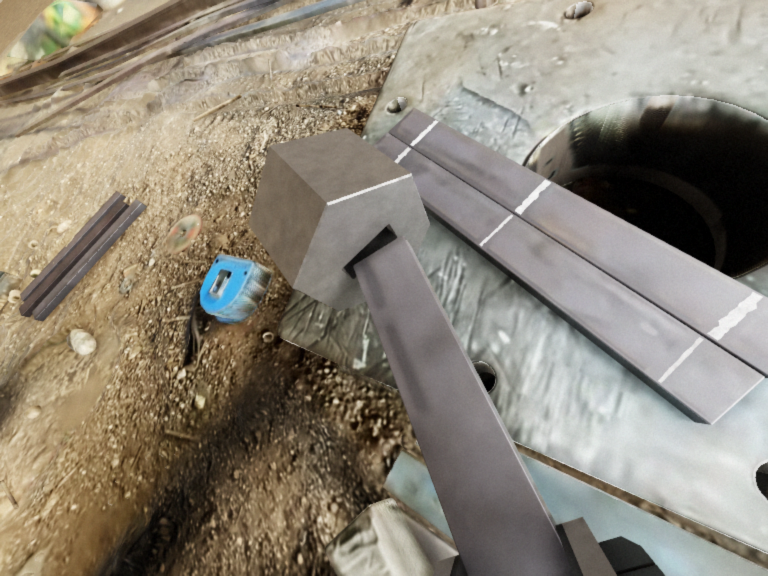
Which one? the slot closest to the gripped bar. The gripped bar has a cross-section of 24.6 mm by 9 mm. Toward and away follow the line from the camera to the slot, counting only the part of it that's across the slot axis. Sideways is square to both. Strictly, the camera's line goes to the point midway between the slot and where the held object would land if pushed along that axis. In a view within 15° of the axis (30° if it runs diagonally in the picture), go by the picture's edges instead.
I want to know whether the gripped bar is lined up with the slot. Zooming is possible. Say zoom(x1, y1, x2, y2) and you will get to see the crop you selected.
zoom(270, 170, 570, 470)
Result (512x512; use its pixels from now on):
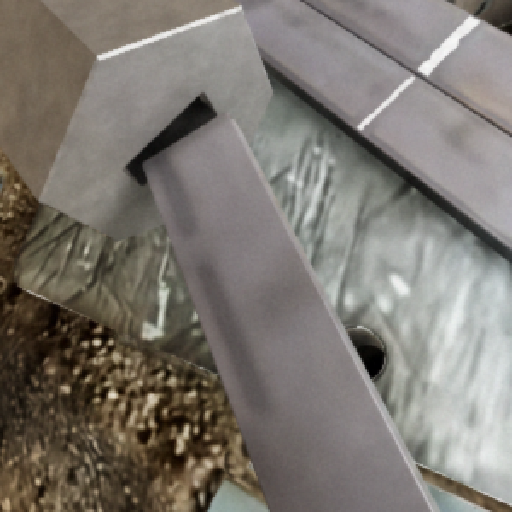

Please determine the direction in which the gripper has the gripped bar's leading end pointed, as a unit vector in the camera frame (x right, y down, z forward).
[-0.34, -0.81, 0.49]

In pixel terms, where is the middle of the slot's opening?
[171, 141]

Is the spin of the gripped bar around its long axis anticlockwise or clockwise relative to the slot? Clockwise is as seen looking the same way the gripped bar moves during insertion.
Anticlockwise

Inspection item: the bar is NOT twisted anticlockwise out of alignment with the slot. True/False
False

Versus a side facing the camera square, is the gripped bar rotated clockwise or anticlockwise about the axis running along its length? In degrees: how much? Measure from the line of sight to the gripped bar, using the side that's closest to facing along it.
Anticlockwise, 12°

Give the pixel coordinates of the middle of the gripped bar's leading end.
[190, 144]

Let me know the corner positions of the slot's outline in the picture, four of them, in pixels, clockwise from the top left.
[121, 170], [203, 91], [217, 114], [142, 187]

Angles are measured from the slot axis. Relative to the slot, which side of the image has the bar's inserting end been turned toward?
Right

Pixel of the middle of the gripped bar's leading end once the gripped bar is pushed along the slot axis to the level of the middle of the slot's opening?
[180, 134]
